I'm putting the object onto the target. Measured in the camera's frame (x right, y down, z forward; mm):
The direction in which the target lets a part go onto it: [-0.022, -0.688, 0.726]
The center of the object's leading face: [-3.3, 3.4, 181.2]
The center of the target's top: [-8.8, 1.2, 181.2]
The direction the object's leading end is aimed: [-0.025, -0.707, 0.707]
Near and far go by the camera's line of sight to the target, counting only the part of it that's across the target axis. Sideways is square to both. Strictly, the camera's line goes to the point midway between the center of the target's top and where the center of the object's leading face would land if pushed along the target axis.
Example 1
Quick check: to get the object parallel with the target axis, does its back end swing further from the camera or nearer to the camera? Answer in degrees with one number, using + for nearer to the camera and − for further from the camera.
1.5
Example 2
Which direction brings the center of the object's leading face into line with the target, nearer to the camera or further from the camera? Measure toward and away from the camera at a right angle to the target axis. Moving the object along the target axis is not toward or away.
nearer
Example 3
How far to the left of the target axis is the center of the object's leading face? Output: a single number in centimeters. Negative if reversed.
-0.5
